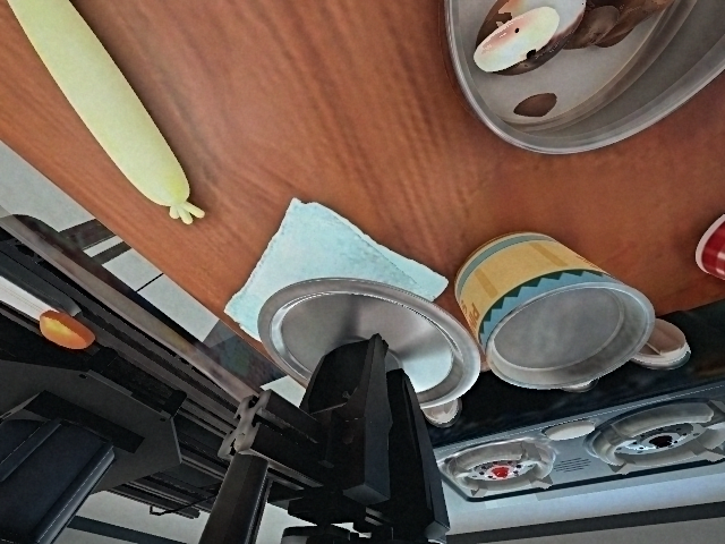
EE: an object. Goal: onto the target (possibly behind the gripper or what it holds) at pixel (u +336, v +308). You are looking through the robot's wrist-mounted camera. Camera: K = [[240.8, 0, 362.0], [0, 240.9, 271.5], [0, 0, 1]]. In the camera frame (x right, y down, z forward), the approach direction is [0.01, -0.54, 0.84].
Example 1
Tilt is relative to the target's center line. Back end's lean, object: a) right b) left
b
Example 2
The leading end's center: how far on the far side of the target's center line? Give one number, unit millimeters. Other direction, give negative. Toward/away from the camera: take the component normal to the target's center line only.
-13.0
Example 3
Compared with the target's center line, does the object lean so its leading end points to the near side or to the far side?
near side
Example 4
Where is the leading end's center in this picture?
(362, 353)
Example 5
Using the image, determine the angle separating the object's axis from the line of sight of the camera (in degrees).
60
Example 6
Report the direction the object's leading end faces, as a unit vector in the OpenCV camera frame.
[0.20, -0.63, 0.75]
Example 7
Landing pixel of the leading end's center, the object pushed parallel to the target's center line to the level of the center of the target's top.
(363, 295)
